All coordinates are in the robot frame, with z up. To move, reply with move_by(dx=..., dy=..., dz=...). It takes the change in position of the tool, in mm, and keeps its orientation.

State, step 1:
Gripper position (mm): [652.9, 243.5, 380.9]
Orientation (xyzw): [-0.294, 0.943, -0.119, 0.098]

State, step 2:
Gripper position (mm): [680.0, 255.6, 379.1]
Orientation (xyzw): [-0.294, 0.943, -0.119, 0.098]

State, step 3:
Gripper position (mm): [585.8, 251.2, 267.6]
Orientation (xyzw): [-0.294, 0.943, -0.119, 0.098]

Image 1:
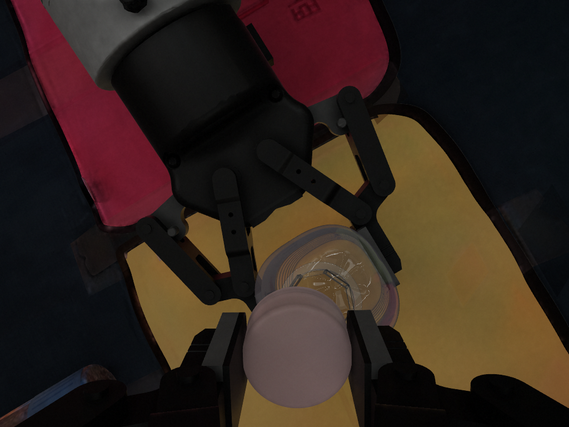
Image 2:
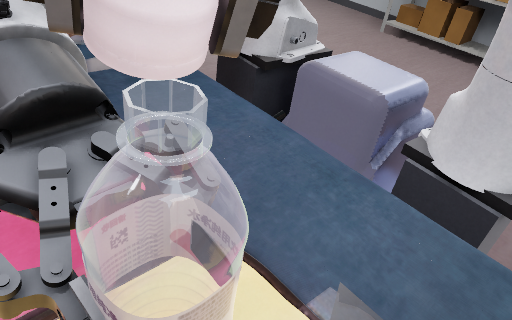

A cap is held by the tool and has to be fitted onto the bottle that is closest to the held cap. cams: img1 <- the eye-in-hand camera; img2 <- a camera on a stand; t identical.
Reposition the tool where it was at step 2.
move_by(dx=94.2, dy=4.4, dz=111.5)

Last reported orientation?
[-0.294, 0.943, -0.119, 0.098]
